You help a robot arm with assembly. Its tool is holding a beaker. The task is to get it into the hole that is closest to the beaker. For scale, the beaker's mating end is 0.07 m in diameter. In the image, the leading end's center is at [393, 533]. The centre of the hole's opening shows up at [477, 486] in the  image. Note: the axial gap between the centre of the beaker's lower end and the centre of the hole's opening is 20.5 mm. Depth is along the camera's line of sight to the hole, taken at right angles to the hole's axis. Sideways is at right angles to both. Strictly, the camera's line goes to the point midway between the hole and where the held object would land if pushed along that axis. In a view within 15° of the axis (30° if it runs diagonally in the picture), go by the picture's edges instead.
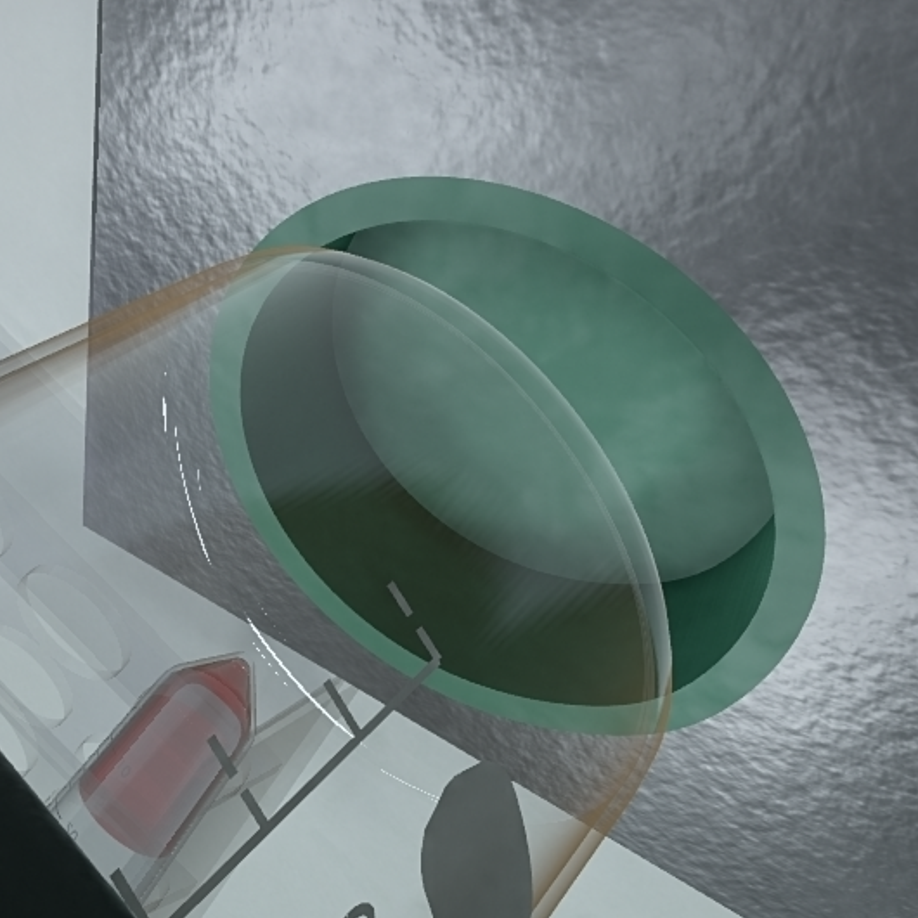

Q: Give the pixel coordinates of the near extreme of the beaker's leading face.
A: [519, 336]
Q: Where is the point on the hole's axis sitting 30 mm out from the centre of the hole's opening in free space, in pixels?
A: [368, 646]
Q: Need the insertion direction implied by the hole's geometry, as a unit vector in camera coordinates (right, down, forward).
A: [0.46, -0.44, 0.77]
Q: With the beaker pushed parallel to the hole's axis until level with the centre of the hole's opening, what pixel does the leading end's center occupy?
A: [467, 434]
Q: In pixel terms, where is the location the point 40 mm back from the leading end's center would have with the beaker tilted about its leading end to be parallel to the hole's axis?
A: [168, 833]
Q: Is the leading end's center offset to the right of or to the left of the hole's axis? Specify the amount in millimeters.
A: Left, 5 mm
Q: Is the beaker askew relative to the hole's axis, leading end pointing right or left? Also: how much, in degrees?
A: Right, 11.7 degrees
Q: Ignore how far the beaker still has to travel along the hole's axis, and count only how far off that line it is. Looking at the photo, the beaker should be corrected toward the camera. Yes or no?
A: No
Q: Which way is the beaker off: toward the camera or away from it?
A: Toward the camera, 6 mm.
